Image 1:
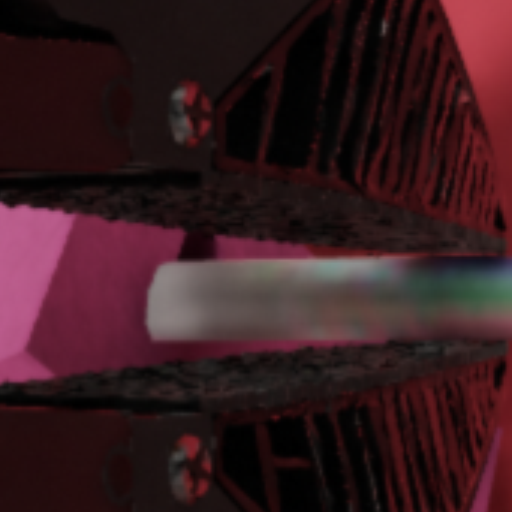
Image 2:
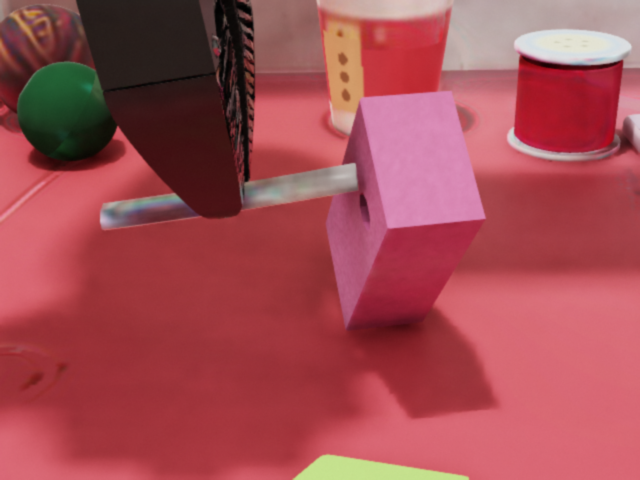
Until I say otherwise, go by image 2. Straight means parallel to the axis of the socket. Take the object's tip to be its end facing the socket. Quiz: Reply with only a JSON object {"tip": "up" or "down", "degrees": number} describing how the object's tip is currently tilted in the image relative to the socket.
{"tip": "up", "degrees": 3}
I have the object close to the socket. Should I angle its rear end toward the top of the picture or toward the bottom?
Top
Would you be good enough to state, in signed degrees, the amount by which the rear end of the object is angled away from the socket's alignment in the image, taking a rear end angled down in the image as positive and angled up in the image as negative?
+3°
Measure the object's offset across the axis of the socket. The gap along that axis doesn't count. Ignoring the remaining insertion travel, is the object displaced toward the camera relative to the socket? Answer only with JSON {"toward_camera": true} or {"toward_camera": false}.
{"toward_camera": true}
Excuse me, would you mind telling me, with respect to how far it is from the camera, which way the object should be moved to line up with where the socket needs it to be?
Farther from the camera
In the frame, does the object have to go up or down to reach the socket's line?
It has to go down in the frame.
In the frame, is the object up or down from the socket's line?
It's up from the line in the frame.
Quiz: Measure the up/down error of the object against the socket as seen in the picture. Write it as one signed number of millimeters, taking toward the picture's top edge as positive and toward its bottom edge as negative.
+9.7 mm
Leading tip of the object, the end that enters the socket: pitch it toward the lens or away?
Away
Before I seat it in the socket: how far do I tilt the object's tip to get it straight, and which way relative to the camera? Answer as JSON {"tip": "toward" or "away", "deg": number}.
{"tip": "away", "deg": 18}
